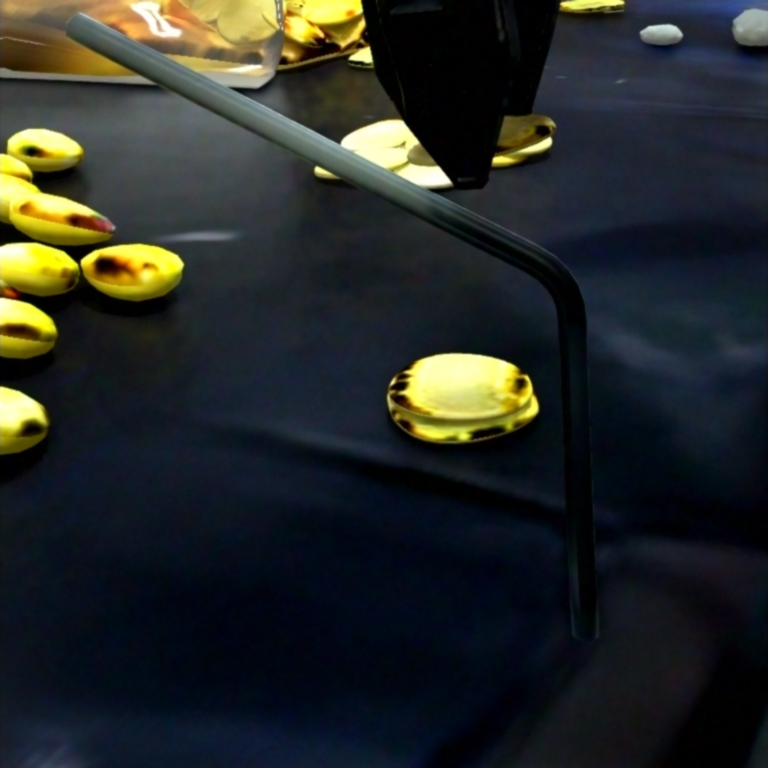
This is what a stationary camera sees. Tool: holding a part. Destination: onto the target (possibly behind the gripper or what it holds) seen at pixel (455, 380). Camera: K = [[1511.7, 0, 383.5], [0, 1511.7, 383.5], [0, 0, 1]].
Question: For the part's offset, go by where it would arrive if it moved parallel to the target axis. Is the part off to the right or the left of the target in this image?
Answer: The right

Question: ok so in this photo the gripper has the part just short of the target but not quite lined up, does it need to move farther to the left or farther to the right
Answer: farther to the left

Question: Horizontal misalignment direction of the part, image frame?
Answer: right

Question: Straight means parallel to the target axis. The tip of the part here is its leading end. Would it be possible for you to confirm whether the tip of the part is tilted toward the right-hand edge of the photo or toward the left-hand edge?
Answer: It is tilted toward the right-hand edge.

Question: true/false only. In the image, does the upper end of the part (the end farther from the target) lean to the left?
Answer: true

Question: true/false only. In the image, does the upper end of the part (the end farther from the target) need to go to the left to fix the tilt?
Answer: false

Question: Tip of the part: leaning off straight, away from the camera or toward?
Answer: Toward

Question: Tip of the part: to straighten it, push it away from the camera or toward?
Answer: Away

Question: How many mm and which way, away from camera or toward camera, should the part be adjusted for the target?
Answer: 4 mm toward the camera.

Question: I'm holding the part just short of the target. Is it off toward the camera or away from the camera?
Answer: It's off away from the camera.

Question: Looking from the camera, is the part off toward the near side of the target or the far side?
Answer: Far side
